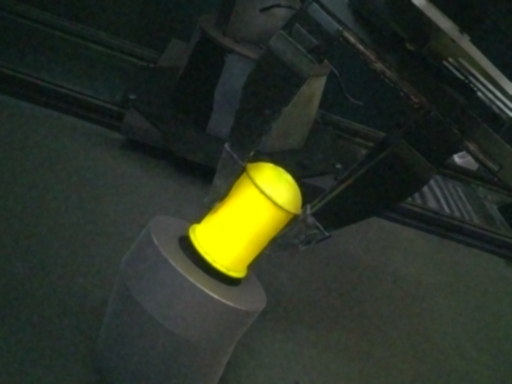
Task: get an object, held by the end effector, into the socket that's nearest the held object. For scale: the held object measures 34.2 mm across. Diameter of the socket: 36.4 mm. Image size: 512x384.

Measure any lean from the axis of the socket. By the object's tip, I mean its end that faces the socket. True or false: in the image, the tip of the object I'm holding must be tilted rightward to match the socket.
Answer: True

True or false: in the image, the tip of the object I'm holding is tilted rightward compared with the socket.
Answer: False

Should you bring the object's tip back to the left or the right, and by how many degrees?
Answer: The right, 4°

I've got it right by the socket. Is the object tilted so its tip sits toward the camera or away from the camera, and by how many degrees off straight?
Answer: Tip away from the camera, 4°
